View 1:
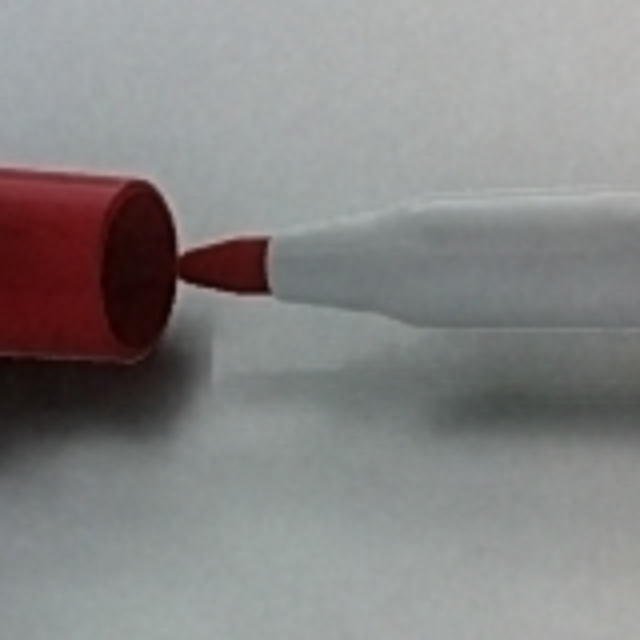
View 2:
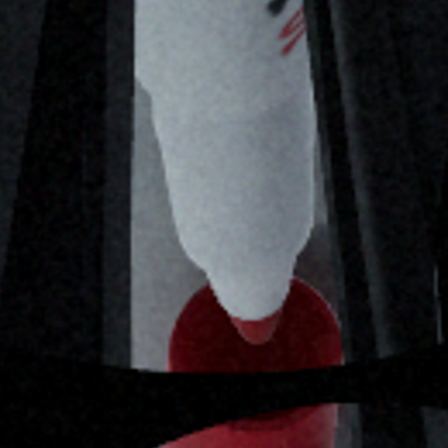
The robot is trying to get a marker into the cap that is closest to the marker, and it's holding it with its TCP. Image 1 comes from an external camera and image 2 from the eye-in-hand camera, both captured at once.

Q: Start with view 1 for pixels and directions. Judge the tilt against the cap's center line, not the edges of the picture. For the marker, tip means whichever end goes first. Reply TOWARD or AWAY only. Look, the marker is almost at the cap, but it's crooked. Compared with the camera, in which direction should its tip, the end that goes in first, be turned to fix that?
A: AWAY
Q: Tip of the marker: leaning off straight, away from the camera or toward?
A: Toward
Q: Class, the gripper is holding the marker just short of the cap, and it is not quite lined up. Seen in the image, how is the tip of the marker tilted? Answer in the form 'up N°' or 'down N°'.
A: down 5°
